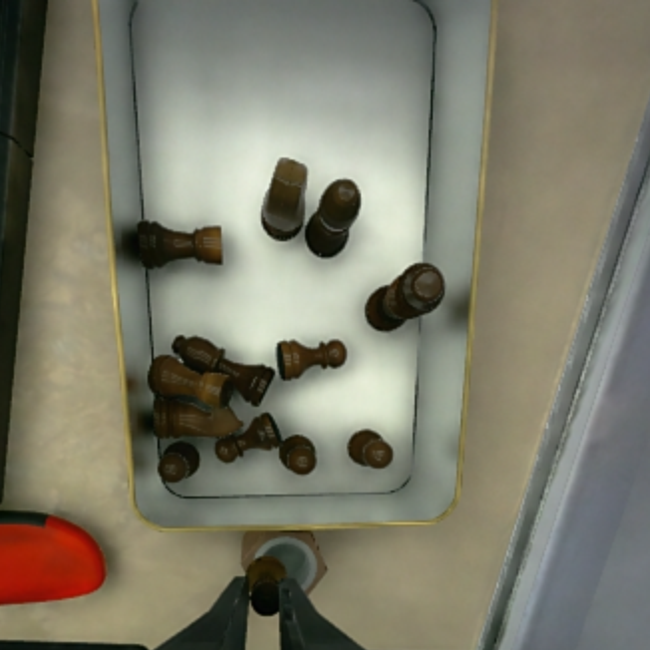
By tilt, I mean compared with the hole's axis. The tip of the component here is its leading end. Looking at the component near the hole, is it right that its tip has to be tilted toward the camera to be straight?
Yes
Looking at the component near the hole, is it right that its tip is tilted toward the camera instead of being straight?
No
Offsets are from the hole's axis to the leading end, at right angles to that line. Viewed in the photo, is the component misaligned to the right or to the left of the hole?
Left
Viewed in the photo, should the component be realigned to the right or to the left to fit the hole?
Right
